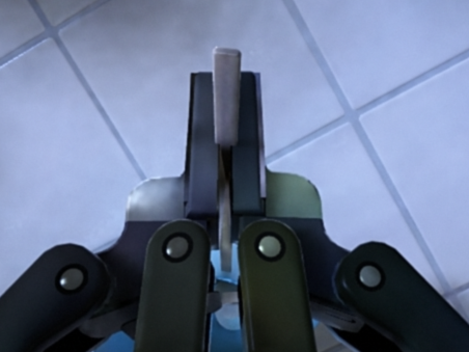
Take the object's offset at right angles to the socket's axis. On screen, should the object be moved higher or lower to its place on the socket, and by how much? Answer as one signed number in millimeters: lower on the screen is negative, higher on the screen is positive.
-6 mm
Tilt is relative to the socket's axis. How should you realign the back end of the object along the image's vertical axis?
Tilt it up
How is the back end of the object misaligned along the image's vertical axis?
Tilted down
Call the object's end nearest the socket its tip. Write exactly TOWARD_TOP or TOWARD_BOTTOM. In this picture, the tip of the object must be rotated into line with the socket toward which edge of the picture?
TOWARD_BOTTOM
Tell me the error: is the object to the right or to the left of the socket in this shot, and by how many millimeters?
To the left, 1 millimeter
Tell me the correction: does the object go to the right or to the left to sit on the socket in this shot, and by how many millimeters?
To the right, 1 millimeter
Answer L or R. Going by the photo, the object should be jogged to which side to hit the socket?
R
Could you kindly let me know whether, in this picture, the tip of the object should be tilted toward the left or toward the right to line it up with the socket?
The tip should be tilted toward the right.
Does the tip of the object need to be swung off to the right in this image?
Yes.
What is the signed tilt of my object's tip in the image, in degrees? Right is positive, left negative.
-4°
